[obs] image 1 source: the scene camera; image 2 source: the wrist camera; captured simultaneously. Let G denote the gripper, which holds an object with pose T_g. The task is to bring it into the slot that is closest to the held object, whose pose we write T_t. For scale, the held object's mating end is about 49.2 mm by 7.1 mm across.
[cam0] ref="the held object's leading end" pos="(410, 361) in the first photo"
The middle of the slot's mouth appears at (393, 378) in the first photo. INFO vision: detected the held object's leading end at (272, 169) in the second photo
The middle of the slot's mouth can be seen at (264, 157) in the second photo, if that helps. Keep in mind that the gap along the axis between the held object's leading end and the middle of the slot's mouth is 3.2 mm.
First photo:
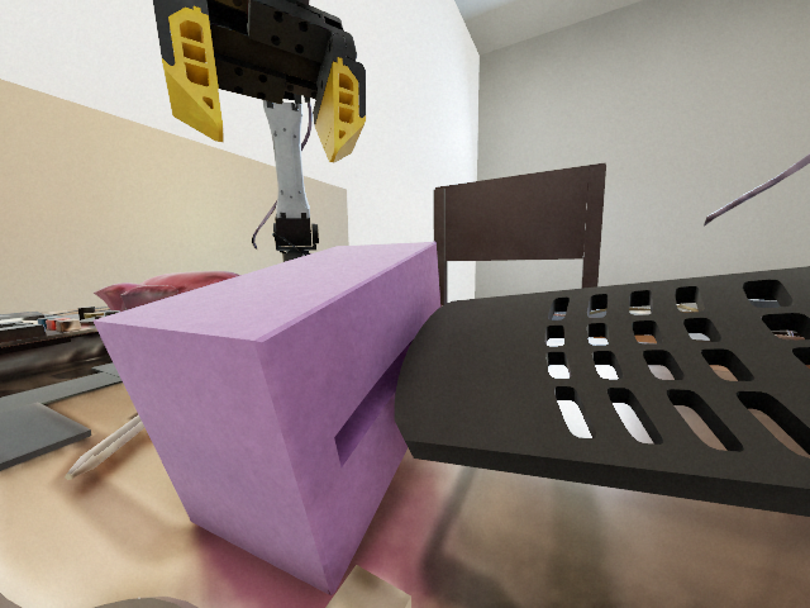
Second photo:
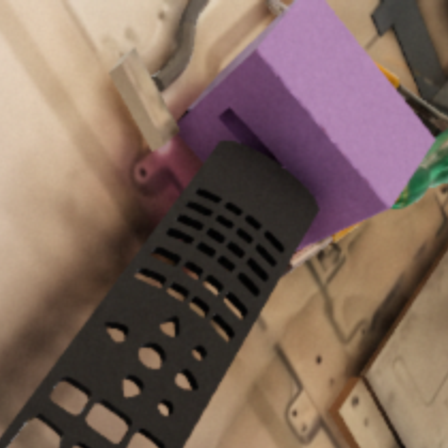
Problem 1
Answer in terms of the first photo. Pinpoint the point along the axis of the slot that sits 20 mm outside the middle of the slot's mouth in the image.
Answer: (468, 390)

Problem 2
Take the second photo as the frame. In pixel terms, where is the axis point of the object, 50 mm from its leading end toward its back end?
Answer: (224, 243)

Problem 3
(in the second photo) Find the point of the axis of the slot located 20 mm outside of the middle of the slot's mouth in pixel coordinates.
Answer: (240, 187)

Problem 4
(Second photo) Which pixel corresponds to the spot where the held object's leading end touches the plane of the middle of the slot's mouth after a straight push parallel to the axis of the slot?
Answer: (276, 164)

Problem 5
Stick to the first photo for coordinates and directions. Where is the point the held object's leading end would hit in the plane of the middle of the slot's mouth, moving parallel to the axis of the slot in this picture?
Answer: (400, 360)

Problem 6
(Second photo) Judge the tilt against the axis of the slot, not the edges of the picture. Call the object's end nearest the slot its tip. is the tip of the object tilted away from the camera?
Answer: yes

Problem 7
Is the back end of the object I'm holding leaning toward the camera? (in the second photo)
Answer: Yes.

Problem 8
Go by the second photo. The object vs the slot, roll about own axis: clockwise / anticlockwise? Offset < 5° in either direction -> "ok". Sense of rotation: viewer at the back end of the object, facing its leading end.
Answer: Anticlockwise

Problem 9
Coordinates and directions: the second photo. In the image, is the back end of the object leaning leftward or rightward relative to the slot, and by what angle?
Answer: Rightward, 3°

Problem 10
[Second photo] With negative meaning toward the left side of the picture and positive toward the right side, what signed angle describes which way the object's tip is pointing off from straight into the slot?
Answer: -3°
